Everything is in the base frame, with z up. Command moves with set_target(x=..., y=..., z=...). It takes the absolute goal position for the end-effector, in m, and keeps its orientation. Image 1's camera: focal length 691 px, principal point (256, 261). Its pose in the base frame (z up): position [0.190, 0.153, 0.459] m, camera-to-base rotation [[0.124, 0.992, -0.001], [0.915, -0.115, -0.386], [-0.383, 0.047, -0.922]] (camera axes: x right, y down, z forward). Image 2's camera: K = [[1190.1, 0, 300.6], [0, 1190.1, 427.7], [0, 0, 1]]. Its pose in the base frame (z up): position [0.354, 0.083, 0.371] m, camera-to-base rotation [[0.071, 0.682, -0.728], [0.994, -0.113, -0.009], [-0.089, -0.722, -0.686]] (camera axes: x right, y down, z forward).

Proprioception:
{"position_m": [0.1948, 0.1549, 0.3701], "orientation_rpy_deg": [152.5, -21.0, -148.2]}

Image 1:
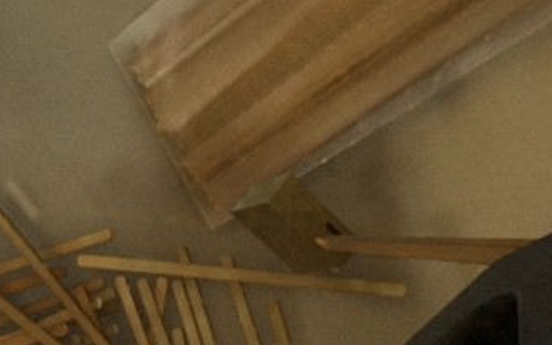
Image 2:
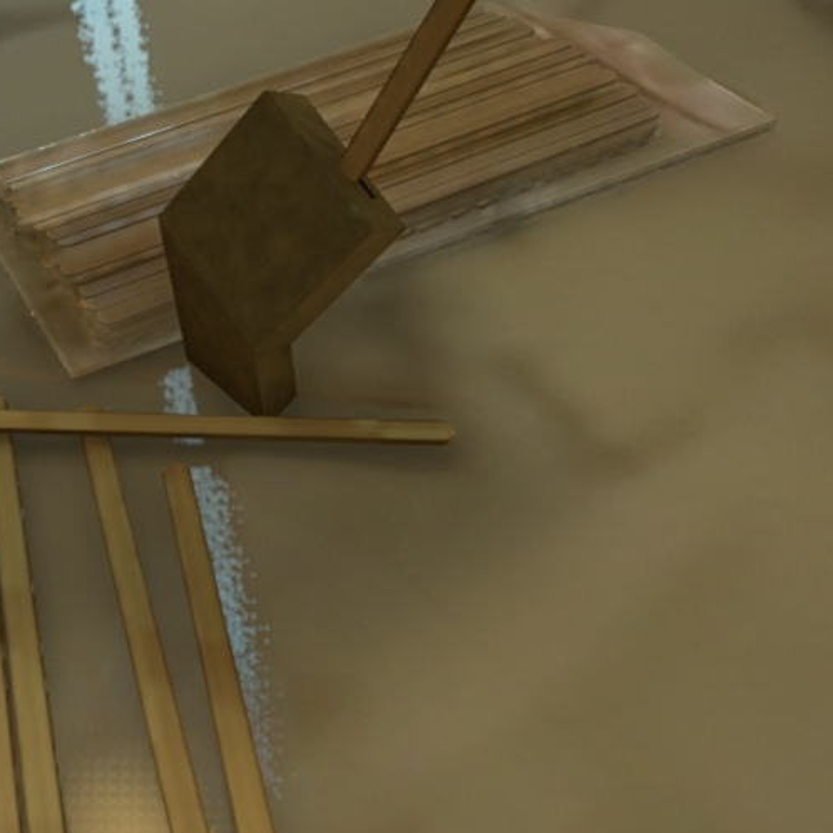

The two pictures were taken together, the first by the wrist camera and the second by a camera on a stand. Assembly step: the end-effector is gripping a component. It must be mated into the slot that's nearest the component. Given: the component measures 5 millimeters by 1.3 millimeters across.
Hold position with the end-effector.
set_target(x=0.1948, y=0.1549, z=0.3701)
